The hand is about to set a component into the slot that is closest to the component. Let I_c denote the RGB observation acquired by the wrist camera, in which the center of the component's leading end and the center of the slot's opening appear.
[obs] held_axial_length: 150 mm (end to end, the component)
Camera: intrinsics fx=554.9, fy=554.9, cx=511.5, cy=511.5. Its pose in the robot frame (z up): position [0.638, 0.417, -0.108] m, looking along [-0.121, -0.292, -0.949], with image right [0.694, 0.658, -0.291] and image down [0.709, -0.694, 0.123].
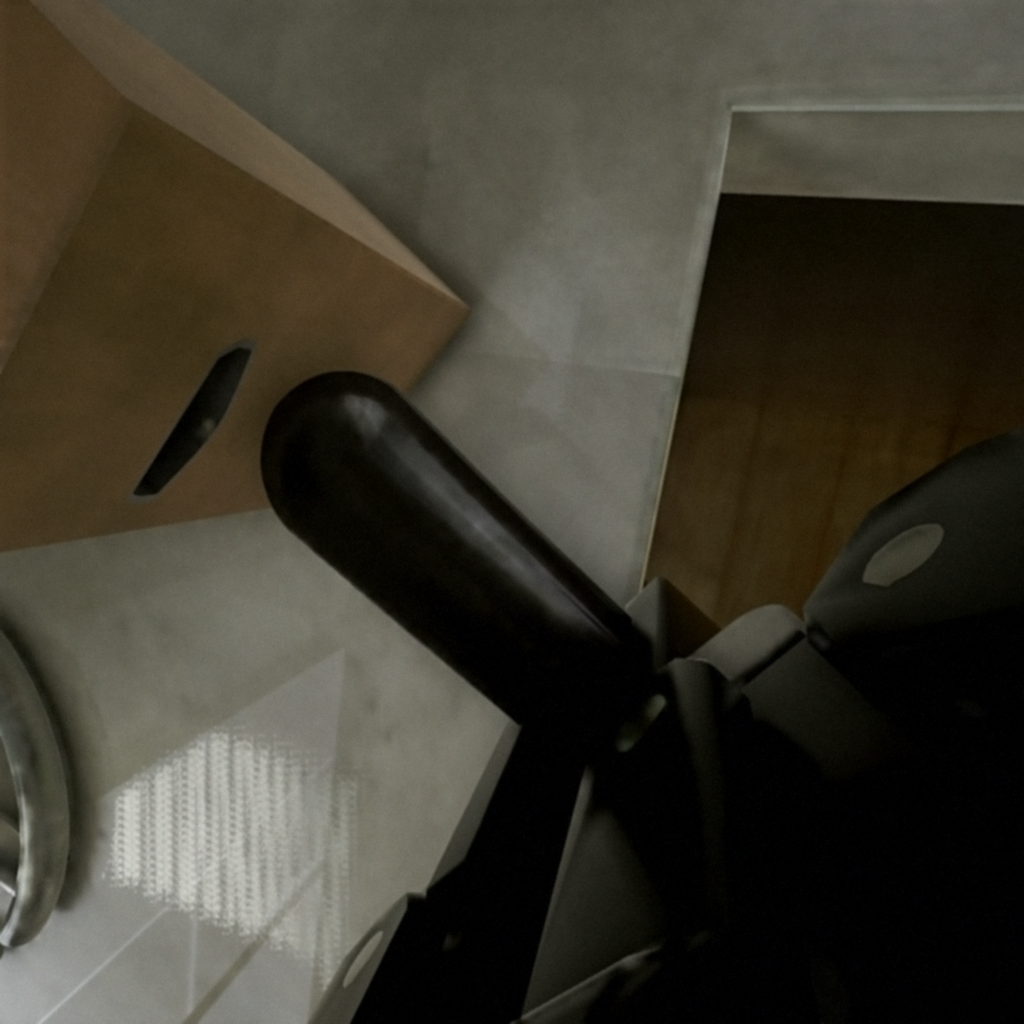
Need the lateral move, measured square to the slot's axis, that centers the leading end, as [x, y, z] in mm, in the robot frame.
[0.0, -8.5, 3.8]
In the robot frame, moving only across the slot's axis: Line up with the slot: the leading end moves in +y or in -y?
-y
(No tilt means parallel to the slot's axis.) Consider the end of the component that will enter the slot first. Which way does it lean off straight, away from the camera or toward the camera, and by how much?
Toward the camera, 6.2°
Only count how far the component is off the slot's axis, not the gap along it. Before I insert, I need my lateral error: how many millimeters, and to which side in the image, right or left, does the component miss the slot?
9.2 mm, right
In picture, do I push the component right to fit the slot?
No
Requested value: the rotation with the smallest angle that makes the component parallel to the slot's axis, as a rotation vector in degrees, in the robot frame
[0, -9, -3]
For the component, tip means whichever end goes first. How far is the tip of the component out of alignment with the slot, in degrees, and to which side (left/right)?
7.3 degrees, left
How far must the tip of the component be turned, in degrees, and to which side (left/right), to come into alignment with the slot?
7.3 degrees, right
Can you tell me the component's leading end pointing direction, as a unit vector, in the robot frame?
[-0.99, -0.05, 0.16]
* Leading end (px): [279, 408]
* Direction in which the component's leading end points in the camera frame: [-0.77, -0.64, -0.01]
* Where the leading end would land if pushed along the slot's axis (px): [252, 380]
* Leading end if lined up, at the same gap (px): [224, 455]
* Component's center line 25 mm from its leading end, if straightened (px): [404, 542]
